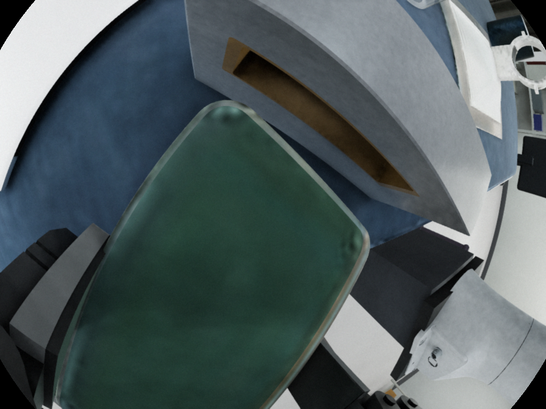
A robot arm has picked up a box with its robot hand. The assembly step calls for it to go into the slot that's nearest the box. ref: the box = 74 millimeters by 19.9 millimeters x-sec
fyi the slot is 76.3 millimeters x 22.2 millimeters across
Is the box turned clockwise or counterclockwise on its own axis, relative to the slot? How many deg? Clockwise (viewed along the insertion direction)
6° clockwise

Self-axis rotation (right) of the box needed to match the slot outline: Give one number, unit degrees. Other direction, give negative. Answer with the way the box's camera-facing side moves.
-6

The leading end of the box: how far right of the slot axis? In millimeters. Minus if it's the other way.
-0.4

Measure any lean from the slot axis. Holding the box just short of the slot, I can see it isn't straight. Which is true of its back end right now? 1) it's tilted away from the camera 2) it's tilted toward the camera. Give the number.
2

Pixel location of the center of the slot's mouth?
x=334, y=130

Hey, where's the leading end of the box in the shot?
x=303, y=181

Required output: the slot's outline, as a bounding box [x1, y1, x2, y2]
[232, 45, 414, 191]

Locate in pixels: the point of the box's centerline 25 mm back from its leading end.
x=262, y=249

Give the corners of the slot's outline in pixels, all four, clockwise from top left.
x=242, y=45, x=414, y=191, x=377, y=181, x=232, y=73

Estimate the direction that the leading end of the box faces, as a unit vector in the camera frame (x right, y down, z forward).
[0.51, -0.82, 0.24]

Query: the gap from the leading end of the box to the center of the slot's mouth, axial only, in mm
20.3

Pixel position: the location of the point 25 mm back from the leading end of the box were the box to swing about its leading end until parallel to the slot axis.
x=264, y=246

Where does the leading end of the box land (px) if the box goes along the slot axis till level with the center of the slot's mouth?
x=333, y=129
